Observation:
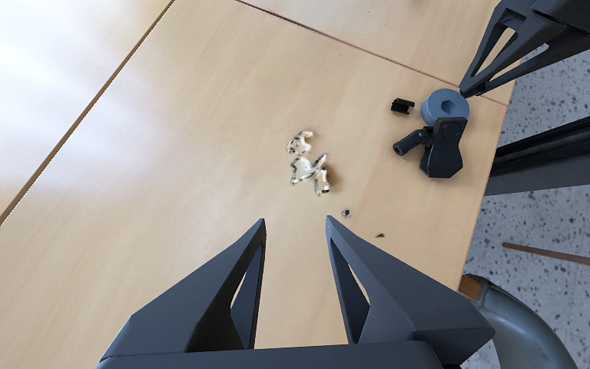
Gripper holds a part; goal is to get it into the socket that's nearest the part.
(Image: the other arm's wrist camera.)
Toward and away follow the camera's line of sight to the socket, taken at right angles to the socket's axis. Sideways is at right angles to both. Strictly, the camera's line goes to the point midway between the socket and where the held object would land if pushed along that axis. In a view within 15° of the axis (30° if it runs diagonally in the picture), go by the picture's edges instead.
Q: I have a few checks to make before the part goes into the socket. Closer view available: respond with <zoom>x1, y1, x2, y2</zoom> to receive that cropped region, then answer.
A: <zoom>400, 60, 500, 160</zoom>
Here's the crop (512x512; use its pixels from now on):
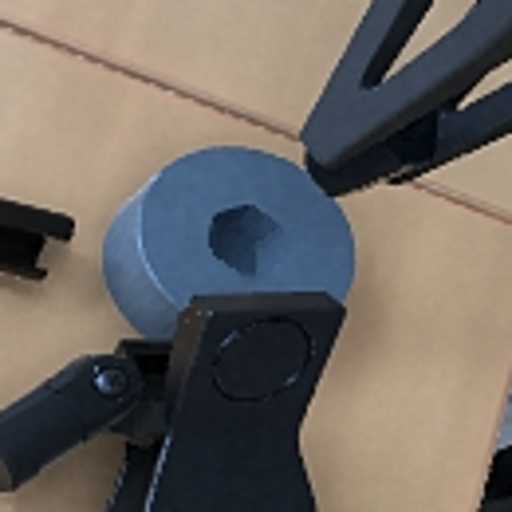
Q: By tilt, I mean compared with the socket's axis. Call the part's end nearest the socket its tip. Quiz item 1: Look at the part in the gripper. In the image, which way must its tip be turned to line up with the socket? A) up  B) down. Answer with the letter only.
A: B
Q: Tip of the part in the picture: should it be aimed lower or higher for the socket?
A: lower
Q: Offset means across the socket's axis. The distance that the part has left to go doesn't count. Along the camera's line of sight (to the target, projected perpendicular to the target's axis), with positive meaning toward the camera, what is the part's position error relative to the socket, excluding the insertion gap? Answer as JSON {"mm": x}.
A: {"mm": 3.0}
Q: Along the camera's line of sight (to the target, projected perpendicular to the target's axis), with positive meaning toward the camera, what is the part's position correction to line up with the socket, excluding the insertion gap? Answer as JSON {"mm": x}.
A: {"mm": -3.0}
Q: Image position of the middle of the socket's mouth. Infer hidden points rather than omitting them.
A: (247, 239)
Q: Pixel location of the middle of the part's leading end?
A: (333, 160)
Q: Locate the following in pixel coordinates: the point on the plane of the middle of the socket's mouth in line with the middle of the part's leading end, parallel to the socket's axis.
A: (231, 236)
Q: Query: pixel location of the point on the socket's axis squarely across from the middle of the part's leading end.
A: (351, 164)
